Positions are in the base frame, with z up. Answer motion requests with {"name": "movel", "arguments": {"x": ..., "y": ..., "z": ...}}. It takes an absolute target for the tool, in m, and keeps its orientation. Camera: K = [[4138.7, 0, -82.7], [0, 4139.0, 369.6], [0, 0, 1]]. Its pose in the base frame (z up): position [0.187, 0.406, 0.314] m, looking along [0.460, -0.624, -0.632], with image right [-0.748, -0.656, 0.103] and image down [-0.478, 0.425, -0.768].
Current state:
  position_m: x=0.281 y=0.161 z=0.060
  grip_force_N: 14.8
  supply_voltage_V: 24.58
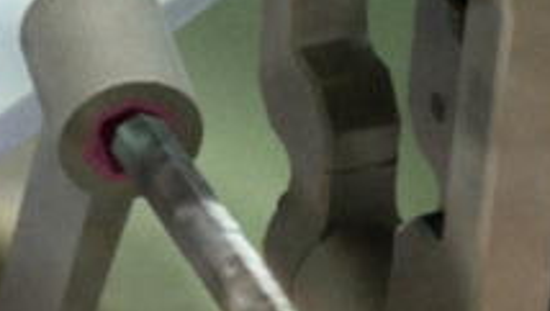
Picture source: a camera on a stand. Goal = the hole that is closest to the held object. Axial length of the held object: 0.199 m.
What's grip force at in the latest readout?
14.8 N
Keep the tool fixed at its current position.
{"name": "movel", "arguments": {"x": 0.281, "y": 0.161, "z": 0.060}}
